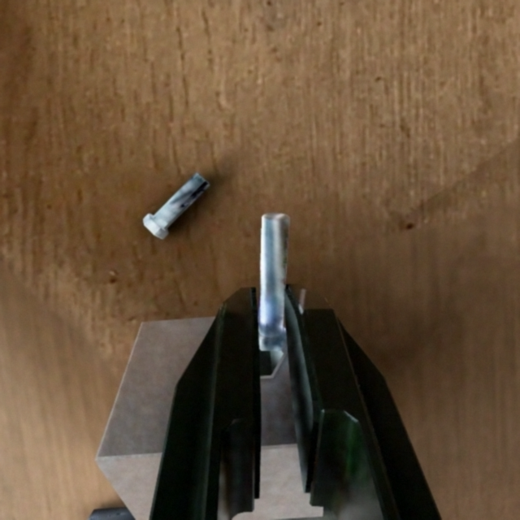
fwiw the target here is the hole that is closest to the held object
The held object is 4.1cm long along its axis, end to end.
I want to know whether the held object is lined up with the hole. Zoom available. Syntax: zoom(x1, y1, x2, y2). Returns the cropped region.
zoom(140, 170, 370, 400)
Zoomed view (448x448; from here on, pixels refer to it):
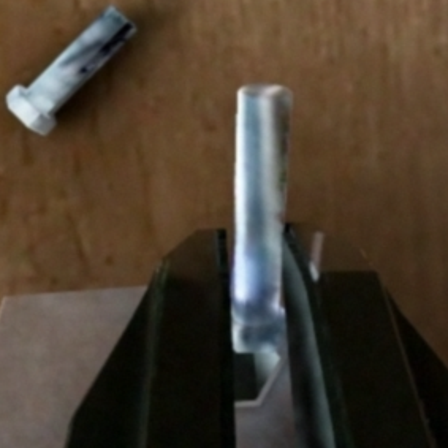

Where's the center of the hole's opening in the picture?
x=226, y=361

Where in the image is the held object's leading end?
x=253, y=334

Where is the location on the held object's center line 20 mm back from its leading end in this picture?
x=259, y=223

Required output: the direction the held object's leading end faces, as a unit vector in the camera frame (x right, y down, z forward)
[-0.03, 0.92, 0.39]

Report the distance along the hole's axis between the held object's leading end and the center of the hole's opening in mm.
2.6 mm

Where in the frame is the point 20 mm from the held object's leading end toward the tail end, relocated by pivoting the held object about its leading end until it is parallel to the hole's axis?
x=245, y=240

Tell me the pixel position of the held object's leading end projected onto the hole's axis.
x=225, y=350

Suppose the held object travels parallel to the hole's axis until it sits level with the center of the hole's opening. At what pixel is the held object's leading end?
x=254, y=345

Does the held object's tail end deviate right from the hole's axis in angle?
yes

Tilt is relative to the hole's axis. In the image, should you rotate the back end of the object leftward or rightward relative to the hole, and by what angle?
Leftward, 7°

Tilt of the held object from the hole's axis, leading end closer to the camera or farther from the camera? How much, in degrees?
12° closer

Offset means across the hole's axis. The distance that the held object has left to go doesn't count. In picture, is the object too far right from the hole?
Yes

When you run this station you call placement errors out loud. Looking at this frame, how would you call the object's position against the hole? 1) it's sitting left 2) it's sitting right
2

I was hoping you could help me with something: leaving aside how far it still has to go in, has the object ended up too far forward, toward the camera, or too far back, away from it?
back

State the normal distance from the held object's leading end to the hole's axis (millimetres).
5.4
